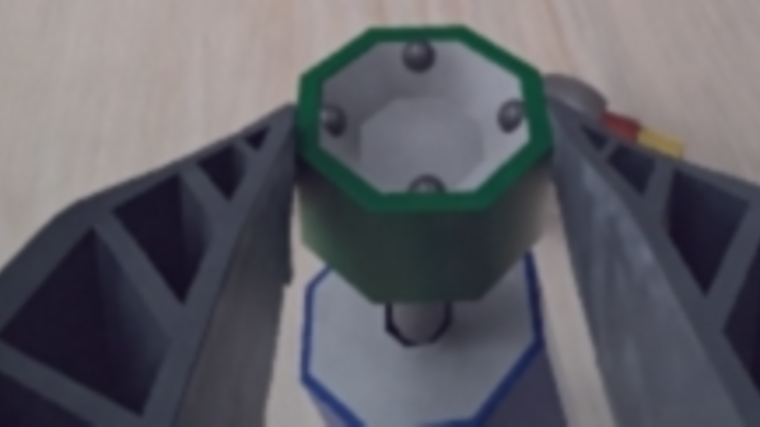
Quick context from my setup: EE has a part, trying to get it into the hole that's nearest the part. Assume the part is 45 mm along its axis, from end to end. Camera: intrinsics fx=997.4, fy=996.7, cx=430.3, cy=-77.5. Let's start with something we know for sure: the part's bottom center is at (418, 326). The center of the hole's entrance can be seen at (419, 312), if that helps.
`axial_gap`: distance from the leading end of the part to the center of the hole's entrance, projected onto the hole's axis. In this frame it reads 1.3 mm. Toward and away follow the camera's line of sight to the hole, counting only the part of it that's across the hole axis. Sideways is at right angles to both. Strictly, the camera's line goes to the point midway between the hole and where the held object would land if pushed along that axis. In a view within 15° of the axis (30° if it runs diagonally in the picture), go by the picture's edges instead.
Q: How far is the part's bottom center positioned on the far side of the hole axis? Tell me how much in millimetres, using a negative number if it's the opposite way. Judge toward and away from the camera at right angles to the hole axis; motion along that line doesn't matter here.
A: -3
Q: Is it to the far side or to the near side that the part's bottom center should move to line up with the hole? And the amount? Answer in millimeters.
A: 3 mm to the far side
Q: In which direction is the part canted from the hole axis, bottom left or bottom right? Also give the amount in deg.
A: 13° left
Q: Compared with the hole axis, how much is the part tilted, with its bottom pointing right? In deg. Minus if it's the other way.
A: -13
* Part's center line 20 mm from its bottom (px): (420, 239)
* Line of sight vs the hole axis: 32°
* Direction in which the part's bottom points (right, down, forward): [-0.02, 0.81, 0.58]
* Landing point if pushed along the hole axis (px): (420, 330)
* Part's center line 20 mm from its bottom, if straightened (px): (386, 248)
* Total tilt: 13°
